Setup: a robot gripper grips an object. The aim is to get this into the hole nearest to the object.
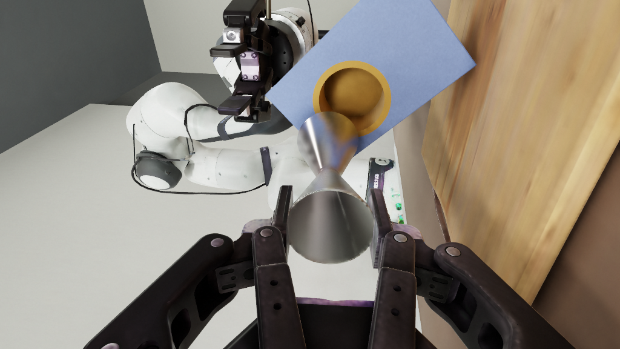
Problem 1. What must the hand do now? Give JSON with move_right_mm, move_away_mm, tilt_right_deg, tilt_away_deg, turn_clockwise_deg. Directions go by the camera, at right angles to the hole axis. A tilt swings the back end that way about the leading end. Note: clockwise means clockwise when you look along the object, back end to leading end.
{"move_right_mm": 11.5, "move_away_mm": -32.3, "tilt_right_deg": -6, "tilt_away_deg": 3, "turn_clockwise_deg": 0}
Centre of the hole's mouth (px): [351, 101]
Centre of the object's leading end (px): [327, 141]
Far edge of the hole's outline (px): [344, 131]
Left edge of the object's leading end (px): [297, 136]
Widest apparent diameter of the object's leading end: 61 px
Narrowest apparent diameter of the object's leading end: 57 px
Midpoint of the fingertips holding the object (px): [330, 200]
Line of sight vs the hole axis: 16.0°
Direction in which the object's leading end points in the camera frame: [0.04, -0.44, 0.90]
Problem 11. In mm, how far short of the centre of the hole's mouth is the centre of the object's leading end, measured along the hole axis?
Unclear from this far: roughly 4 to 30 mm. A closer look would settle it.
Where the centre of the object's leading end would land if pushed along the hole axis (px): [328, 137]
